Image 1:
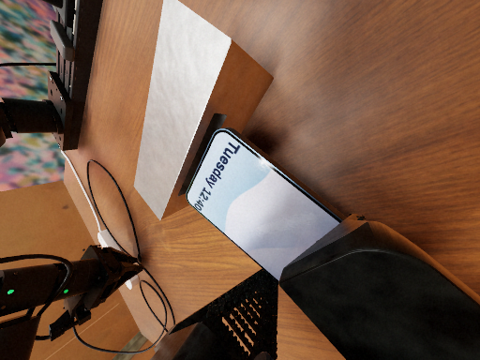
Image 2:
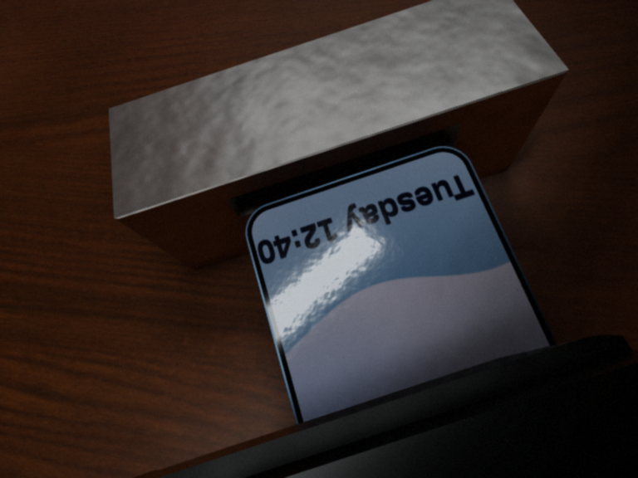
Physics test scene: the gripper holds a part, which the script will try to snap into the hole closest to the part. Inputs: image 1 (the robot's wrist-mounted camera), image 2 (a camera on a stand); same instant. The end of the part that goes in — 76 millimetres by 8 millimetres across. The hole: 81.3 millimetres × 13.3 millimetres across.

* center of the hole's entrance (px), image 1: (198, 162)
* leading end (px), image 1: (200, 166)
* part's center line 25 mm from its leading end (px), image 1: (225, 187)
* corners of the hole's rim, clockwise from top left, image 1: (214, 112), (227, 114), (189, 191), (177, 196)
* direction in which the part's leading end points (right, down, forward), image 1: [-0.77, -0.63, 0.09]
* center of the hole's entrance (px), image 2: (344, 173)
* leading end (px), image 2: (348, 179)
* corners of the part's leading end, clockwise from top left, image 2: (251, 207), (447, 141), (441, 153), (258, 215)
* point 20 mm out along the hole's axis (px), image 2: (362, 222)
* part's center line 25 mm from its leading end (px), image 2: (374, 249)
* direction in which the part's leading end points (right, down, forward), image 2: [-0.30, -0.92, 0.26]
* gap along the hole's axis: 4.5 mm
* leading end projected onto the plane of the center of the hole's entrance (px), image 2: (344, 169)
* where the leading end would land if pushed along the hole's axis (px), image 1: (196, 162)

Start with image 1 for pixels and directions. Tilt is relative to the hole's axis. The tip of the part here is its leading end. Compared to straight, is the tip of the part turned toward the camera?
Yes

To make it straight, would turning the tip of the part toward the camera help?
No

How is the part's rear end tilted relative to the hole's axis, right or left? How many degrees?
6° right

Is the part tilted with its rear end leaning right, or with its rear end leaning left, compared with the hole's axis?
right

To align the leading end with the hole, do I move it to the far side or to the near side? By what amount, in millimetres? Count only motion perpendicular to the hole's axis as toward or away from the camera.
1.9 mm to the far side

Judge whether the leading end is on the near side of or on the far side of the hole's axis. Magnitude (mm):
1.9 mm to the near side

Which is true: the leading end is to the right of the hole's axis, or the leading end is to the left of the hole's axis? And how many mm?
1.1 mm left
